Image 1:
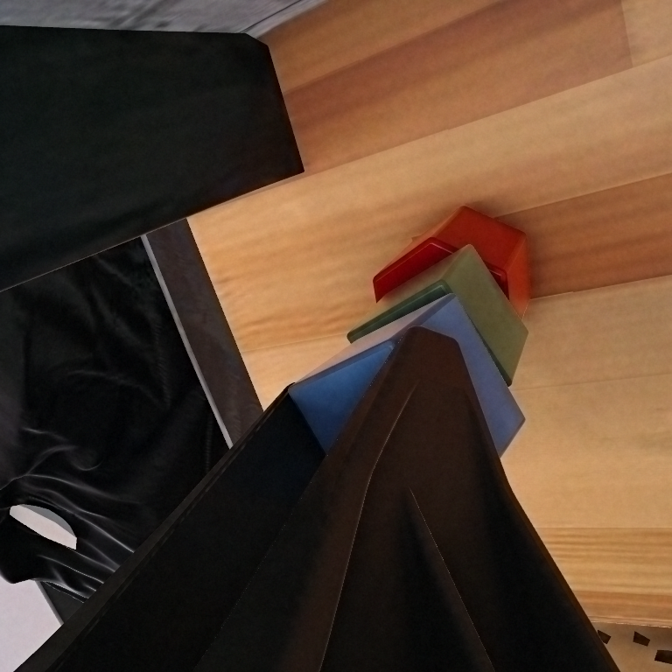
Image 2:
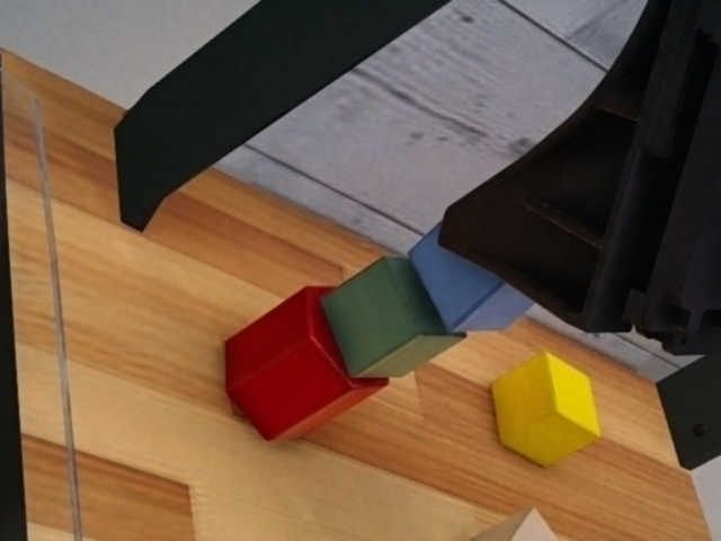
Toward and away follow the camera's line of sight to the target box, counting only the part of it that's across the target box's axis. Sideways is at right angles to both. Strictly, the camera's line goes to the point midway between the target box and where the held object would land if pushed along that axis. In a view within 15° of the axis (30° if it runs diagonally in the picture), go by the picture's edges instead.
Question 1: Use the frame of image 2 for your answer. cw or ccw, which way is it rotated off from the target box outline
cw
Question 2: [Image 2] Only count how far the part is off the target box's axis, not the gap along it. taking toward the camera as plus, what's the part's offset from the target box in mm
-3 mm
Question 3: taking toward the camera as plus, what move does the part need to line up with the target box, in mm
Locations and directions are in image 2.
+3 mm
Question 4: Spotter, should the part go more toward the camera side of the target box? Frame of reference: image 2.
Yes
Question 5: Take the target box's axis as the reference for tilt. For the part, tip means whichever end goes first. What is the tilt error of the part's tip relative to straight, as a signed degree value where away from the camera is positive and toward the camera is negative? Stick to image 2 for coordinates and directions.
+4°
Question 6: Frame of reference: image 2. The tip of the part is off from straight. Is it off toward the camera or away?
away
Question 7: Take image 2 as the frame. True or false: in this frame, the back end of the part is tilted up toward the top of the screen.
True
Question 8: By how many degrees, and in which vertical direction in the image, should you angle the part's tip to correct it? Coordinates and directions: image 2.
8° up
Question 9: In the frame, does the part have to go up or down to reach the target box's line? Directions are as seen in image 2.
It has to go up in the frame.
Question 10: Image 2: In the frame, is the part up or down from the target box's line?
It's down from the line in the frame.
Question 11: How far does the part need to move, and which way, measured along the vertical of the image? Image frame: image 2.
4 mm toward the top
